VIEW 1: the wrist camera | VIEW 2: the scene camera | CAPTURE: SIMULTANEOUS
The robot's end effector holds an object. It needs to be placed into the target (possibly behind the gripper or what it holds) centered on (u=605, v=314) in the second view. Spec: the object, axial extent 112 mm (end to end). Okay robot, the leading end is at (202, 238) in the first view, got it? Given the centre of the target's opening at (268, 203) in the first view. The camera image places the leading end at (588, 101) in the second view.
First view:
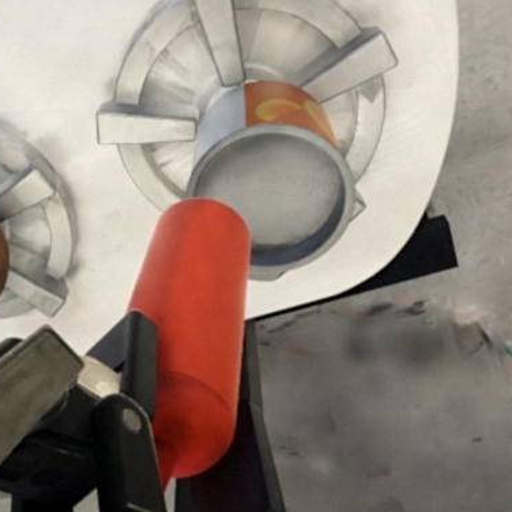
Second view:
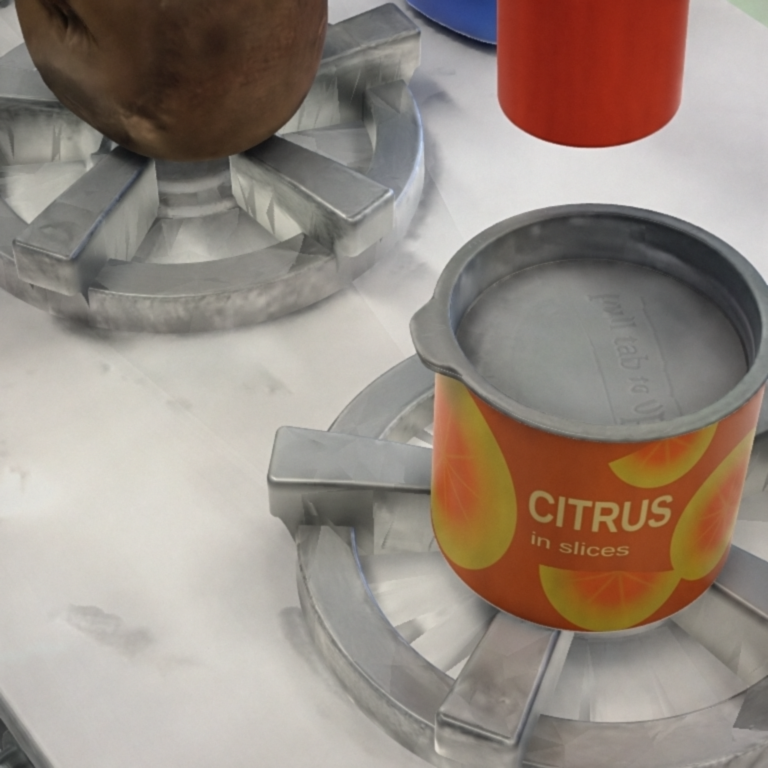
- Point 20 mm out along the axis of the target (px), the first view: (272, 230)
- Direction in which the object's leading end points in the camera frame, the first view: [0.18, -0.56, 0.81]
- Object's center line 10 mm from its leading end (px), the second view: (590, 54)
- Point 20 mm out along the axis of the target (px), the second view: (614, 234)
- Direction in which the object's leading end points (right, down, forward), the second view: [0.04, 0.75, 0.66]
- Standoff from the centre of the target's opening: 31.1 mm
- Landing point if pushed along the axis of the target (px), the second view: (576, 226)
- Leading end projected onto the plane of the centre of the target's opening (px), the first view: (204, 196)
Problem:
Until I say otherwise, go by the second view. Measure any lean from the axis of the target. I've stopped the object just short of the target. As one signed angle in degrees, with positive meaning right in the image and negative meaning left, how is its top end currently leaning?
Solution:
-3°
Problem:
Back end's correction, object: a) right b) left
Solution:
a
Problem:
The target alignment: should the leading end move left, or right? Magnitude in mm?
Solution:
Right, 7.3 mm
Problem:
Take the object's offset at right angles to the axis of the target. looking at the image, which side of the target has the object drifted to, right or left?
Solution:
left
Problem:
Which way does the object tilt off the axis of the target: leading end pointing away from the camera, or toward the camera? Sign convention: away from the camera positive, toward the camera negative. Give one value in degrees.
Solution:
-4
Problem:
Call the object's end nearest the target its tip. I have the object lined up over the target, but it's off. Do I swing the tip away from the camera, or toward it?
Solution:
Away from the camera.
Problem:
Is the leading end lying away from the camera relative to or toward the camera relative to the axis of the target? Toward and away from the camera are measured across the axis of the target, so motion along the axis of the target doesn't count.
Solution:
Away
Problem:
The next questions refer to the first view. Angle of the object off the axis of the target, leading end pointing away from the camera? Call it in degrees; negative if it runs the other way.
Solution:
-1
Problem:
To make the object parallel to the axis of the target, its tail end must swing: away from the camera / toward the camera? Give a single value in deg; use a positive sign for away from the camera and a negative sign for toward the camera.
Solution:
-1
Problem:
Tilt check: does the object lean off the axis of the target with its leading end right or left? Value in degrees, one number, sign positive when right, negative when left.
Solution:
5
